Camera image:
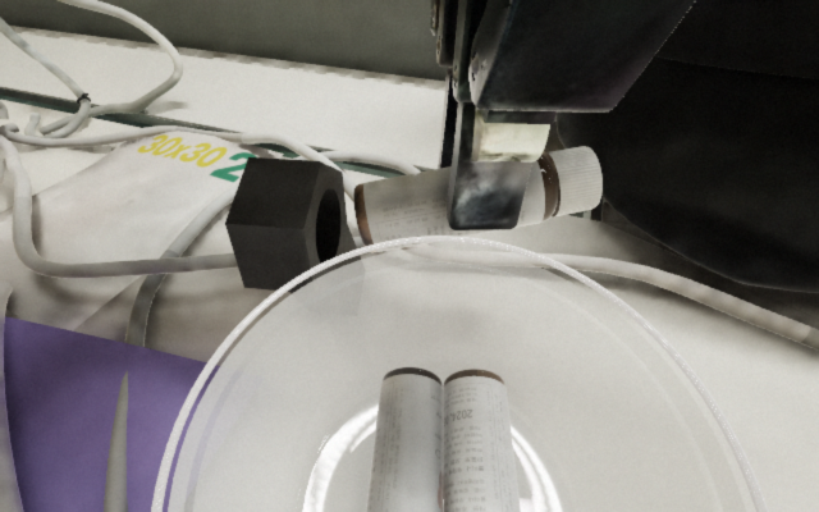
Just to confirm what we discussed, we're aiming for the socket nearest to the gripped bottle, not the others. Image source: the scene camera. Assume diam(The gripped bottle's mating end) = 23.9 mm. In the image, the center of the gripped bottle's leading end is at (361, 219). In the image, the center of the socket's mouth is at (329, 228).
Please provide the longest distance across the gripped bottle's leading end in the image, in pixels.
69 px

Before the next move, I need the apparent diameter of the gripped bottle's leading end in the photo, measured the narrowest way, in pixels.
11 px

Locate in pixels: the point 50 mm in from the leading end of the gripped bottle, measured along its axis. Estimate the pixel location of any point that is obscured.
(506, 192)

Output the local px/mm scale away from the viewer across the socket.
0.9

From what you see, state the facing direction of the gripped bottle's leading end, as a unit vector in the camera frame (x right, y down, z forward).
[-0.98, 0.18, 0.05]

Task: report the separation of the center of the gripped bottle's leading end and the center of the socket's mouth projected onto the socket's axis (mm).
11.6 mm

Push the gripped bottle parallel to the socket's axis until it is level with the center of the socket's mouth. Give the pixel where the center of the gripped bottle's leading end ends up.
(328, 217)

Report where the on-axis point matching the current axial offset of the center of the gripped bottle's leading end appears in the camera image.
(361, 230)

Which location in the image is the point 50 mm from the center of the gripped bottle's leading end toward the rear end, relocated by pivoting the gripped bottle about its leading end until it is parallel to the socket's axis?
(509, 230)

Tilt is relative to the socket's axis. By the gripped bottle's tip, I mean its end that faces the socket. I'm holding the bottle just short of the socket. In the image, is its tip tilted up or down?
Down

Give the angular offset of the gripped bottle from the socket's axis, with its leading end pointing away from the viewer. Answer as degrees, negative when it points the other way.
-4

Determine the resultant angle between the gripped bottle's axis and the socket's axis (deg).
15 degrees
